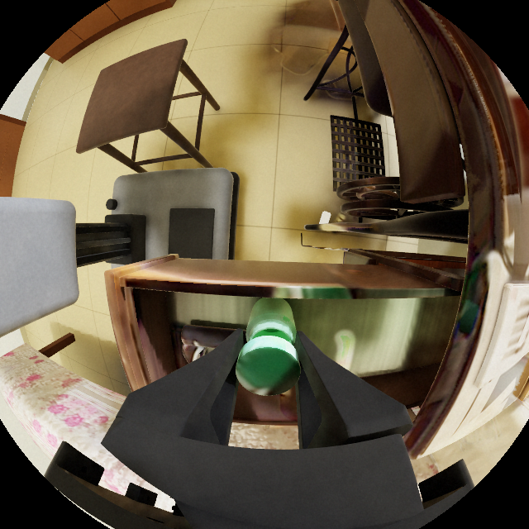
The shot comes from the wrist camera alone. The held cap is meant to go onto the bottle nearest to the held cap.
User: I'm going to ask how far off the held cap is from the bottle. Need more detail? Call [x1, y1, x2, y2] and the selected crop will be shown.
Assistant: [210, 300, 310, 400]
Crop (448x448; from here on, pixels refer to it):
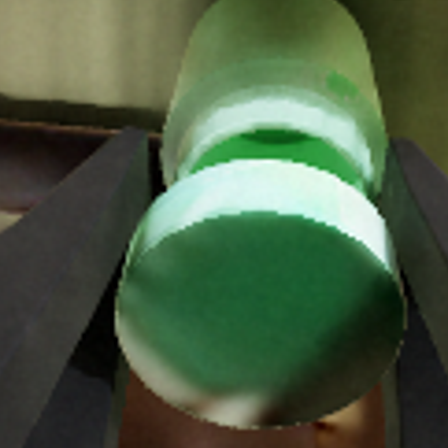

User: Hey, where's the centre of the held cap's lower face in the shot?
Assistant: (261, 271)

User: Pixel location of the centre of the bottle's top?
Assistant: (272, 212)

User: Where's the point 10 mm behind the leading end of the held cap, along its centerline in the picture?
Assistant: (260, 325)

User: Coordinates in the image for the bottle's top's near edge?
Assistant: (276, 119)

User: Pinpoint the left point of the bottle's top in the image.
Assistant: (166, 207)

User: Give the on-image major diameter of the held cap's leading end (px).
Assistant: 265 px

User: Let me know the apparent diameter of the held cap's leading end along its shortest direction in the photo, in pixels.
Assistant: 211 px

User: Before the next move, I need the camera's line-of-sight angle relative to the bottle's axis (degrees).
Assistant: 32 degrees

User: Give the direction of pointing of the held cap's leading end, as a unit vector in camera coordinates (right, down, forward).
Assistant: [0.03, -0.15, 0.99]

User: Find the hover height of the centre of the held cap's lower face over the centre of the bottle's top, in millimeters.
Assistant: 9.4 mm

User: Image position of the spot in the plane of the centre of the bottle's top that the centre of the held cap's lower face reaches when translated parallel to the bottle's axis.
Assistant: (264, 227)

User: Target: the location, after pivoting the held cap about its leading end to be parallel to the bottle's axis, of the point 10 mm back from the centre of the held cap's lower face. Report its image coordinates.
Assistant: (259, 325)

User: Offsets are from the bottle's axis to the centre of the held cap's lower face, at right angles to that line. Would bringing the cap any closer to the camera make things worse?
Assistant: No

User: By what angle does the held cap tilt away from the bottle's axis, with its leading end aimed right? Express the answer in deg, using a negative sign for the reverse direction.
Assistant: -1

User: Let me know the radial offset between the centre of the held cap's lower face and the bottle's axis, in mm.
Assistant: 2.3 mm
